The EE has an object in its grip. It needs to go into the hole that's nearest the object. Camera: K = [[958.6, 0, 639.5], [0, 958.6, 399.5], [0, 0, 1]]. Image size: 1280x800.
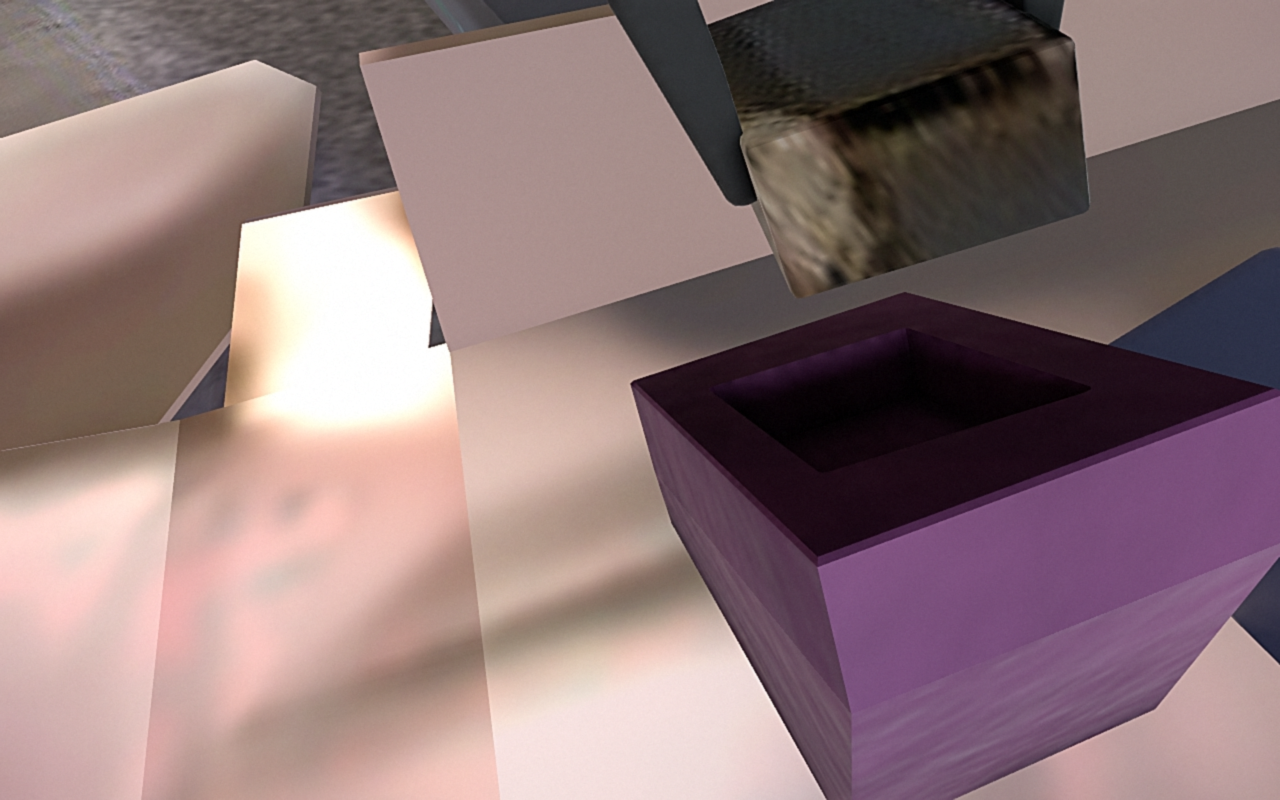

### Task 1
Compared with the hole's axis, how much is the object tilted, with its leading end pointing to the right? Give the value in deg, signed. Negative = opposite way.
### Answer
+1

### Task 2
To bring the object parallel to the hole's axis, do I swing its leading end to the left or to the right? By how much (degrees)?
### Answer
1 deg left

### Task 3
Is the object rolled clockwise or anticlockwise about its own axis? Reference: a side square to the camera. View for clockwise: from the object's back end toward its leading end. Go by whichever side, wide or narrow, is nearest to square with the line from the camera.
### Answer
Anticlockwise

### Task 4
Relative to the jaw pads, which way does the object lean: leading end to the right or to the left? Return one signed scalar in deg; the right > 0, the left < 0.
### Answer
-2

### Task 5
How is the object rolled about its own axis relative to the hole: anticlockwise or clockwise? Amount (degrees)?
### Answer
14 deg clockwise

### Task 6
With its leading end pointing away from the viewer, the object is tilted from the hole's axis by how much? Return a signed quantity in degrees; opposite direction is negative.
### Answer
+20

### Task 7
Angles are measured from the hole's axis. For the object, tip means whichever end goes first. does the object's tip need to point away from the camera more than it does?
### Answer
no

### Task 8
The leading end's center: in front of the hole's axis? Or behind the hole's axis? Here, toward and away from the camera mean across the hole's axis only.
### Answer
In front
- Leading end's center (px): (881, 182)
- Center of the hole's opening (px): (872, 388)
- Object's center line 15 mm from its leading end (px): (858, 70)
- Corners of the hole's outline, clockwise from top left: (707, 388), (900, 324), (1094, 387), (831, 481)
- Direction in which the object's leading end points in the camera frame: [0.33, 0.74, 0.59]
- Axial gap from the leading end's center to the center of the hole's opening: 28 mm
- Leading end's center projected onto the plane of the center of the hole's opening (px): (918, 383)
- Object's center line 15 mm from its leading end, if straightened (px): (859, 61)
